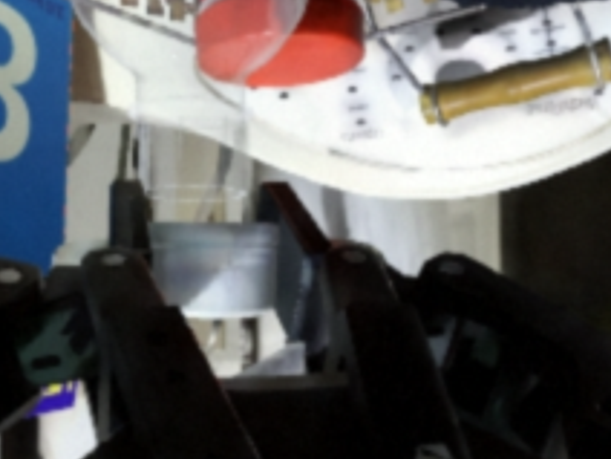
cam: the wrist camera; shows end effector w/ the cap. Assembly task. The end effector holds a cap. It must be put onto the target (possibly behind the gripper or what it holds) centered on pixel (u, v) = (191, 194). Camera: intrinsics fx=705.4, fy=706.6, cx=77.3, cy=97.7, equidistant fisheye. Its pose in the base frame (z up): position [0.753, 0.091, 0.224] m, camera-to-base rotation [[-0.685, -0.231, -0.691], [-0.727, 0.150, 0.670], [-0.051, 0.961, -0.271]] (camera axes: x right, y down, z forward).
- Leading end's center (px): [208, 223]
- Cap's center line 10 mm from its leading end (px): [207, 269]
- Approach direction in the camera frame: [0.05, -0.96, 0.27]

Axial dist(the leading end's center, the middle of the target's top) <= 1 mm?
No
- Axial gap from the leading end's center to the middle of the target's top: 7.8 mm
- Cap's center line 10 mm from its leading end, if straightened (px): [207, 269]
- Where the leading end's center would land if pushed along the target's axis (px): [209, 189]

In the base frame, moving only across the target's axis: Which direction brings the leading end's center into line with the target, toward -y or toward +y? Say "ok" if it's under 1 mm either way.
+y

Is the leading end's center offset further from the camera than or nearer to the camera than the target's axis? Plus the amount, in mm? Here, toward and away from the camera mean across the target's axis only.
Hard to tell from this view: somewhere between 16.0 mm nearer and 4.0 mm further. A closer look or another angle would help.

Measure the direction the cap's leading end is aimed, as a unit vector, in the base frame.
[0.06, -0.04, -1.00]

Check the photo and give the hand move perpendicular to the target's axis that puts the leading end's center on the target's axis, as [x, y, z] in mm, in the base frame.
[-4.1, 7.5, 0.0]

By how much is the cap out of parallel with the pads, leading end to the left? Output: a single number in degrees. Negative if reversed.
-1

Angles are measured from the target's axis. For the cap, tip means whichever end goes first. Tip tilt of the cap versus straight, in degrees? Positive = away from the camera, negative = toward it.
-4°

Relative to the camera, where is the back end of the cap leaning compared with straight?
Away from the camera
